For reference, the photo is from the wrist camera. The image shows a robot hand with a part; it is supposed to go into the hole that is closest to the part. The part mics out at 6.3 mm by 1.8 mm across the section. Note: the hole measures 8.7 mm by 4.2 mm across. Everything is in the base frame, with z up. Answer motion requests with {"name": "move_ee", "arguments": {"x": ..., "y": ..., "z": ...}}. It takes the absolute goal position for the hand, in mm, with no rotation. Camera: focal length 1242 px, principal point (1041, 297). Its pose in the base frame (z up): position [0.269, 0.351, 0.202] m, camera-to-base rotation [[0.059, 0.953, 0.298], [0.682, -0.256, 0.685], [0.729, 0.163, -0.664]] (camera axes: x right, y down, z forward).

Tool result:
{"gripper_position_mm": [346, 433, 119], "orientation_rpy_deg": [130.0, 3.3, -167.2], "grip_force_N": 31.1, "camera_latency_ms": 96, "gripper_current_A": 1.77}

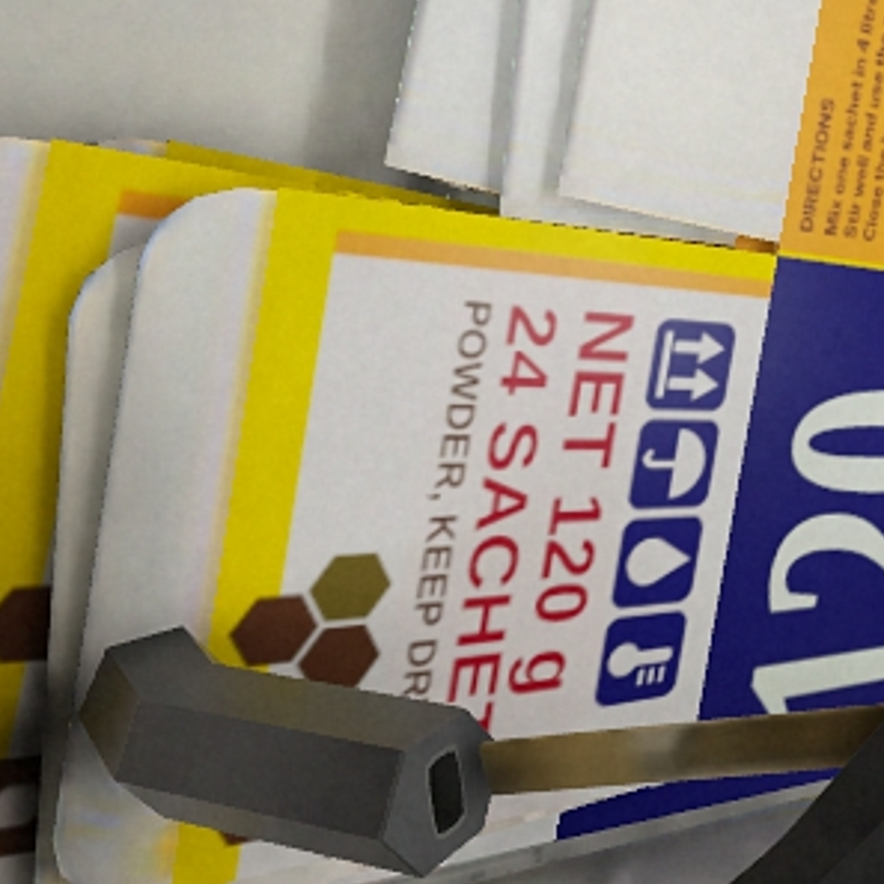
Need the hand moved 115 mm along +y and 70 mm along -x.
{"name": "move_ee", "arguments": {"x": 276, "y": 548, "z": 119}}
